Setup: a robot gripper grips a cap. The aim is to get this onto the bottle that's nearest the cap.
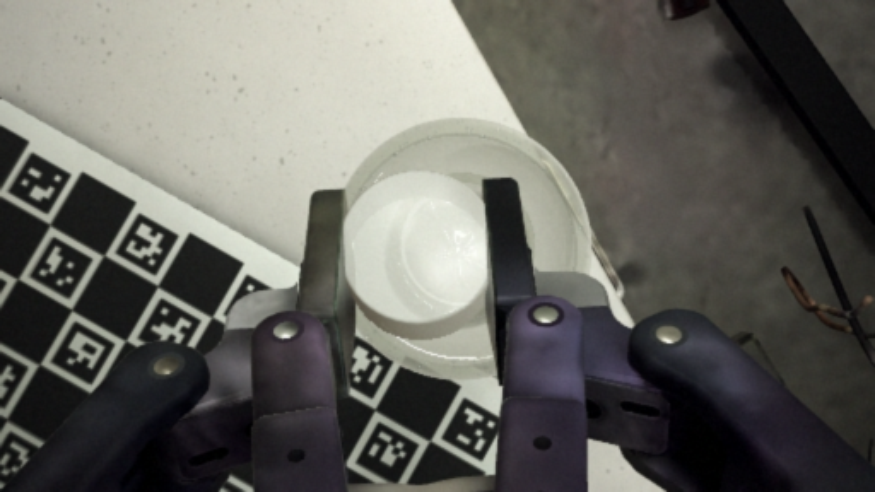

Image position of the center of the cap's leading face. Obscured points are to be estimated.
[420, 267]
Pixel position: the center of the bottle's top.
[461, 245]
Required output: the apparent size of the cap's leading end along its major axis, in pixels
147 px
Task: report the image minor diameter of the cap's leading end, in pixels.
142 px
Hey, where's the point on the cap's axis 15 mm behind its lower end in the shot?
[418, 248]
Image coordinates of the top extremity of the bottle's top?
[461, 171]
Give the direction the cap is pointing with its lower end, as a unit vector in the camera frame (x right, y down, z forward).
[0.02, 0.26, 0.97]
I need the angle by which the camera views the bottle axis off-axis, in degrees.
1°
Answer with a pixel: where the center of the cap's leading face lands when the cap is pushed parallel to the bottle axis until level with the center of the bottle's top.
[424, 266]
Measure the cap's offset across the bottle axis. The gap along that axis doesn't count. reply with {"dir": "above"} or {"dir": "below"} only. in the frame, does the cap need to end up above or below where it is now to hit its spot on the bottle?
{"dir": "above"}
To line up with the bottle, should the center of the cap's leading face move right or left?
right
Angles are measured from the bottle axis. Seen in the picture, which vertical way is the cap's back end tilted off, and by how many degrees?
Up, 14°
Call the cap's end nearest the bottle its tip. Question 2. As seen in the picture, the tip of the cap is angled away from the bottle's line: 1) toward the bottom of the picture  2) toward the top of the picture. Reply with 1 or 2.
1
